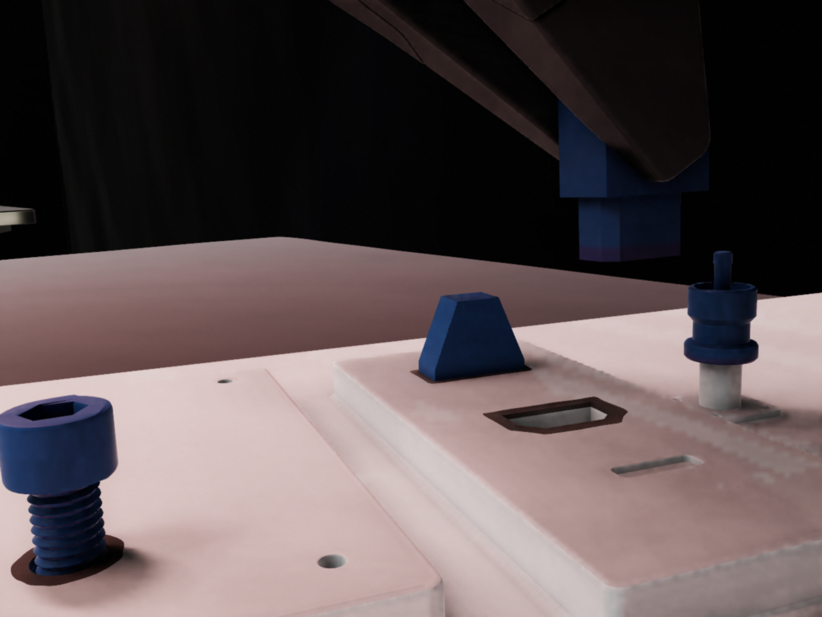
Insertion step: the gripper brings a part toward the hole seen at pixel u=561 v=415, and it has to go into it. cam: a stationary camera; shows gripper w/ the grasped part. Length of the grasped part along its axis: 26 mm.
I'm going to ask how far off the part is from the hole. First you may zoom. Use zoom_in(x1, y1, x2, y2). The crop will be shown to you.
zoom_in(432, 120, 822, 510)
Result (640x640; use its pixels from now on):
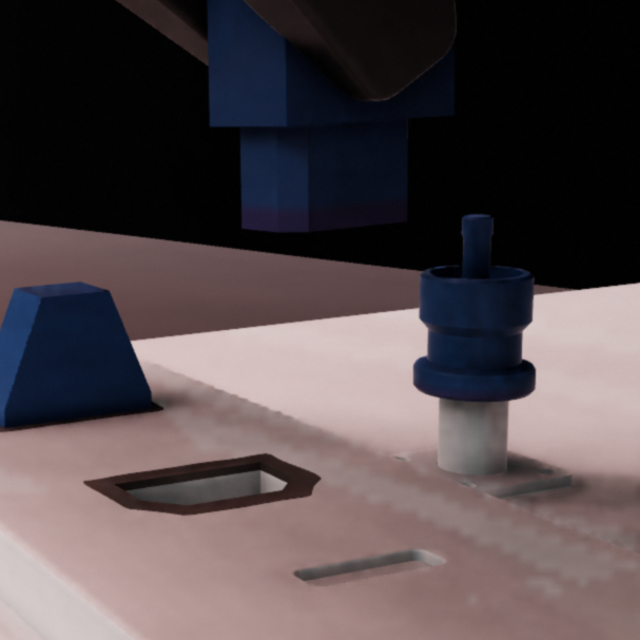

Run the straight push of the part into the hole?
No. Shift the part 12.2 mm to the left and 2.2 mm away from the viewer. Then guide it straight in.
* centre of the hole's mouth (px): (211, 484)
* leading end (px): (331, 224)
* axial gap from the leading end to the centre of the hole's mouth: 28.4 mm
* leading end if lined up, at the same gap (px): (209, 223)
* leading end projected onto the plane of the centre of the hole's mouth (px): (329, 494)
